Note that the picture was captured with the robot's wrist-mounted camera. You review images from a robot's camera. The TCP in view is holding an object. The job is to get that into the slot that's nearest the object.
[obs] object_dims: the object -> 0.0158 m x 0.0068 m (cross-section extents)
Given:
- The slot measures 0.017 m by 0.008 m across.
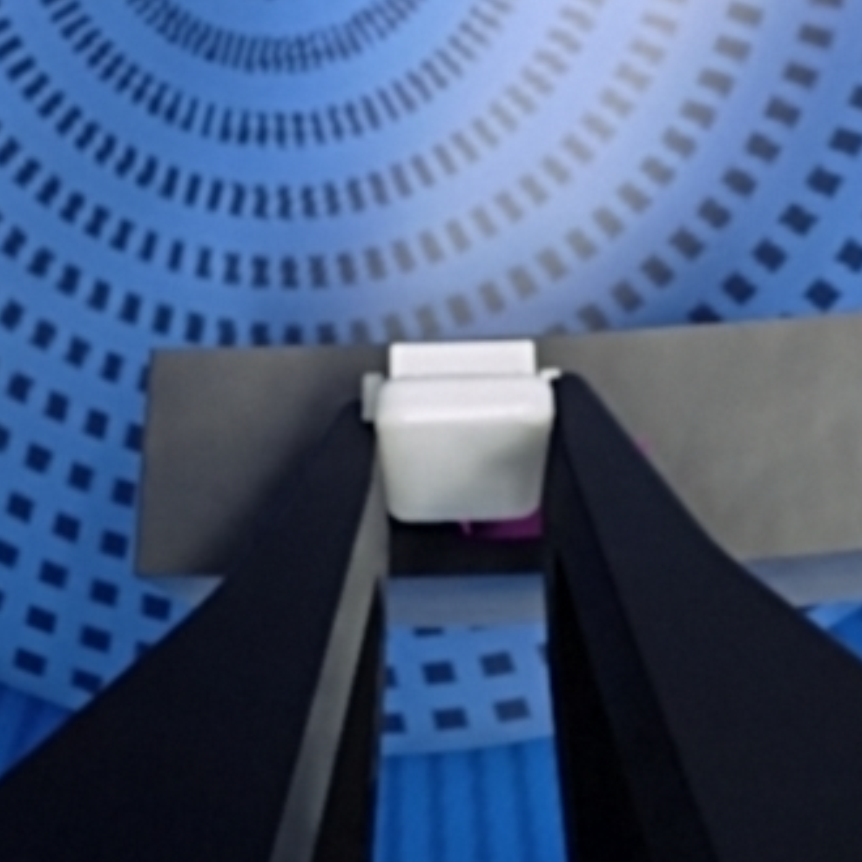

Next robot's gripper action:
Tilt the object's back end 6.9 degrees left and 8.0 degrees down in the image, pivoting on its leading end. Move the object 6.9 mm right. Then guide it straight in.
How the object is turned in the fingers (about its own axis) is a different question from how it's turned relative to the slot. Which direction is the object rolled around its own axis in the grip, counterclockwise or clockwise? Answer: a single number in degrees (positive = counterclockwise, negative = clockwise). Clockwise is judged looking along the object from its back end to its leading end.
1.5
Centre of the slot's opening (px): [540, 495]
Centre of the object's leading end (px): [462, 489]
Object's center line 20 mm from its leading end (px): [462, 398]
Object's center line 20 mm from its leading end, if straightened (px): [431, 432]
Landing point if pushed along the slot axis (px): [468, 500]
